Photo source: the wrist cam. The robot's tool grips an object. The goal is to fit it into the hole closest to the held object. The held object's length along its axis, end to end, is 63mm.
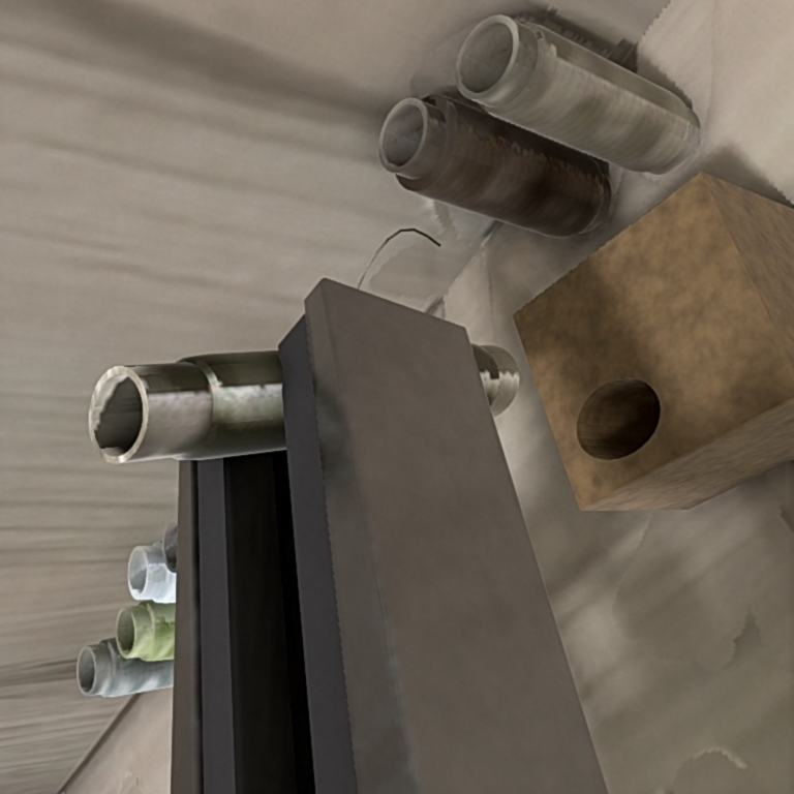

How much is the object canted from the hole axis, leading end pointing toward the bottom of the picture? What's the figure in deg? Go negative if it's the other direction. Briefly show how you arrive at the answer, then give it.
Leading end at [483, 383]
50 mm back along its center line: [213, 408]
If it were straight, that would be at [199, 350]
The difference has a component of 56.0 px toward the bottom of the picture
At about 8.13 px/mm, that's 56.0 / 8.13 = 6.9 mm
Its tail end leans asin(6.9 / 50) = 8° that way, so its leading end points toward the top of the picture
Answer: -8
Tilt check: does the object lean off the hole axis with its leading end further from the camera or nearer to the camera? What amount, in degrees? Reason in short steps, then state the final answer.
If it were straight, the object would be seen about 45° from end-on
It's seen about 41° from end-on
Its tail end leans 45 - 41 = 4° nearer to the camera, so its leading end points further from the camera
Answer: further, 4°
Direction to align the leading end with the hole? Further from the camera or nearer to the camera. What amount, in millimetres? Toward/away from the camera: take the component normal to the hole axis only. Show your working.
Leading end at [483, 383], hole at [616, 419]
Gap along the axis ≈ 28.6 mm
Pushed straight in, it lands at [596, 396]
Its miss has a component of 21.8 px further from the camera
Scale that way ≈ 4.6 px/mm
Offset = 21.8 / 4.6 = 4.7 mm
Answer: nearer, 4.7 mm
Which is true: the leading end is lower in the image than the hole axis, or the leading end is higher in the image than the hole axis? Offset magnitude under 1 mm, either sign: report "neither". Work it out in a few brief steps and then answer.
Leading end at [483, 383], hole at [616, 419]
Gap along the axis ≈ 28.6 mm
Pushed straight in, it lands at [596, 396]
Its miss has a component of 20.7 px toward the top of the picture
Scale that way ≈ 5.67 px/mm
Offset = 20.7 / 5.67 = 3.7 mm
Answer: higher
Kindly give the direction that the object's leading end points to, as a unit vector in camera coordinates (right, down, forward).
[0.72, -0.07, 0.69]
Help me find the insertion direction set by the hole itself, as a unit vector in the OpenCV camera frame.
[0.77, 0.07, 0.64]
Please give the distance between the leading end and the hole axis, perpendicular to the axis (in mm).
6.0 mm
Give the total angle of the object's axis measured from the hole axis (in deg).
9°
